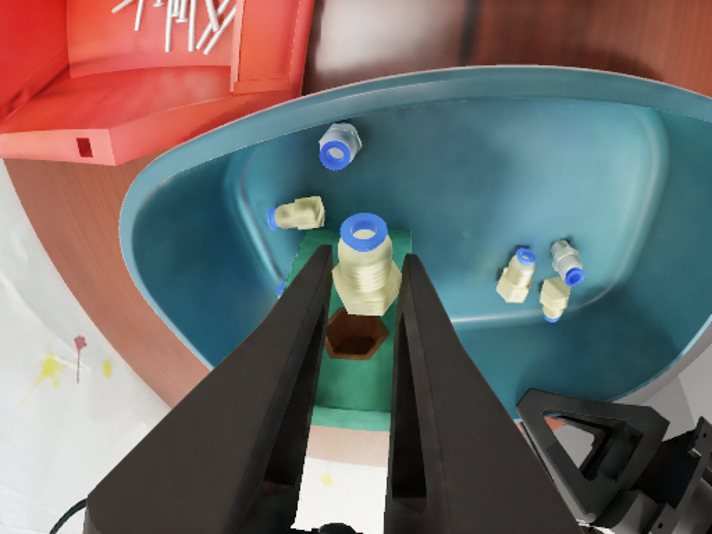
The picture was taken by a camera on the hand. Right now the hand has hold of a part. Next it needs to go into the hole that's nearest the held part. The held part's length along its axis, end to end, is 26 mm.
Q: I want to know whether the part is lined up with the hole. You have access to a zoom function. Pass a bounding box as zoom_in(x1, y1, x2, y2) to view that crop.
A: zoom_in(230, 160, 460, 390)
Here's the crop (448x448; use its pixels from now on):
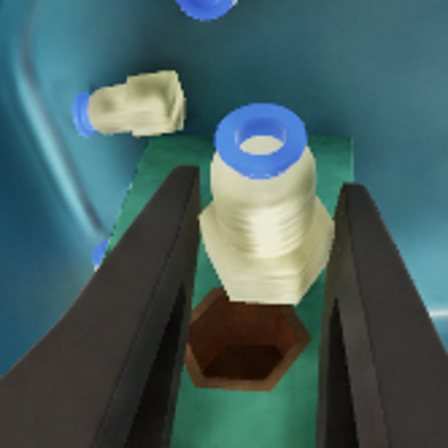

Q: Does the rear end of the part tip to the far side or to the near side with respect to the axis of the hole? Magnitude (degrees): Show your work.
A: If it were straight, the part would be seen about 43° from end-on
It's seen about 33° from end-on
Its rear end leans 43 - 33 = 10° to the near side, so its leading end points to the far side
So: Near side, 10°

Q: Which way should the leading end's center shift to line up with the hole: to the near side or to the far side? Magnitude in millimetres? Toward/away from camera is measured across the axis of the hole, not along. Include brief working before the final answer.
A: Leading end at (268,255), hole at (240,336)
Gap along the axis ≈ 20.2 mm
Pushed straight in, it lands at (274,335)
Its miss has a component of 3.4 px to the near side
Scale that way ≈ 4.66 px/mm
Offset = 3.4 / 4.66 = 0.7 mm
So: Far side, 0.7 mm

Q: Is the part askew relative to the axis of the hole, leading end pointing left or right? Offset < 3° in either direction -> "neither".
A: neither

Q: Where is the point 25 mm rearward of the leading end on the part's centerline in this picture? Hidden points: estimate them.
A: (260,138)

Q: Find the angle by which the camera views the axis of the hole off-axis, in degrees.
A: 36°

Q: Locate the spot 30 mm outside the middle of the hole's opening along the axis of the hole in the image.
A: (221,207)

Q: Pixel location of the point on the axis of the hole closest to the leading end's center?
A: (228,256)

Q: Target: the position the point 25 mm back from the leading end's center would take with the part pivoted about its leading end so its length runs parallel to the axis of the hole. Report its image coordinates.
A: (256,113)
